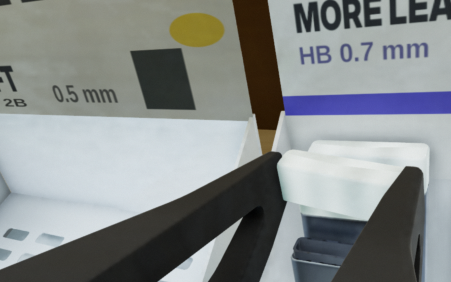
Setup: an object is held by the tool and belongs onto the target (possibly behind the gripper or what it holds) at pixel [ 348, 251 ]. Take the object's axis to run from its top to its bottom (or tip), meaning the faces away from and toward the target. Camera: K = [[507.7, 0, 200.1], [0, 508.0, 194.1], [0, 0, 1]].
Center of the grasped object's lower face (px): x=342, y=204
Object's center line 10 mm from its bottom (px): x=338, y=171
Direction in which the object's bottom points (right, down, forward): [0.25, 0.79, 0.55]
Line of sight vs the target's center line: 48°
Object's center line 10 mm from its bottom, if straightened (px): x=339, y=171
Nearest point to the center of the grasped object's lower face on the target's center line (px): x=344, y=204
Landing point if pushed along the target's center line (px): x=346, y=250

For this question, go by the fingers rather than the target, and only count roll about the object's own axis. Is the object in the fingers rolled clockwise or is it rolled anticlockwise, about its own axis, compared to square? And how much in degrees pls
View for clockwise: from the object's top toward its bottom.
Clockwise, 6°

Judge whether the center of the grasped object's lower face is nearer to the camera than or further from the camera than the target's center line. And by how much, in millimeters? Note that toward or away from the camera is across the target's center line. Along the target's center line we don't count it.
Further, 0.1 mm

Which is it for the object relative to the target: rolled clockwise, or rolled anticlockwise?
Clockwise

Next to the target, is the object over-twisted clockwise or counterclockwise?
clockwise

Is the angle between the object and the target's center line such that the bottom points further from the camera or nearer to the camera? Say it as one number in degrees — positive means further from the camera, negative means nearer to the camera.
+1

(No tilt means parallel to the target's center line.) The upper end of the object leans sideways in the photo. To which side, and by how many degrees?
Left, 2°

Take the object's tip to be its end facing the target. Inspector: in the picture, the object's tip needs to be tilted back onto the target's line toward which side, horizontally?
Left
